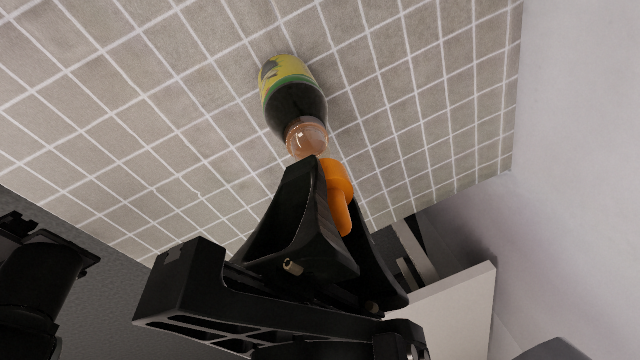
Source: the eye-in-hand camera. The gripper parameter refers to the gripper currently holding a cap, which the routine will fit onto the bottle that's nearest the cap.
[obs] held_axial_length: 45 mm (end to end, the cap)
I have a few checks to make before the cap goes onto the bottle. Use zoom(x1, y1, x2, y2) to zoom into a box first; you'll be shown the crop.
zoom(230, 80, 400, 250)
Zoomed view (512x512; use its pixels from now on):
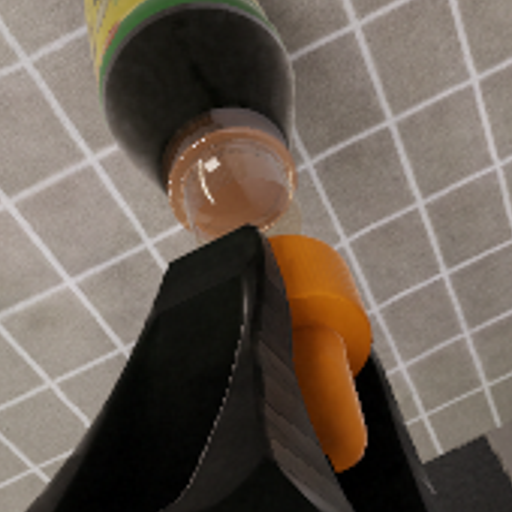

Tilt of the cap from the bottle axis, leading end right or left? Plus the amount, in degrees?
1° left

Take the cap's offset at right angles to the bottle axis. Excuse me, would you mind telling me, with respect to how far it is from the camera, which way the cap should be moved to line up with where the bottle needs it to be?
Nearer the camera
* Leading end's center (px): (276, 296)
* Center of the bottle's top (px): (236, 194)
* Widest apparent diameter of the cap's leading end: 154 px
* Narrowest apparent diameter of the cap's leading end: 116 px
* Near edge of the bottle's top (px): (219, 148)
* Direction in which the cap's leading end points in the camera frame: [-0.24, -0.62, 0.75]
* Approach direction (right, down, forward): [-0.23, -0.62, 0.75]
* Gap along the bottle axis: 37.8 mm
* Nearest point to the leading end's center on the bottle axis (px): (272, 290)
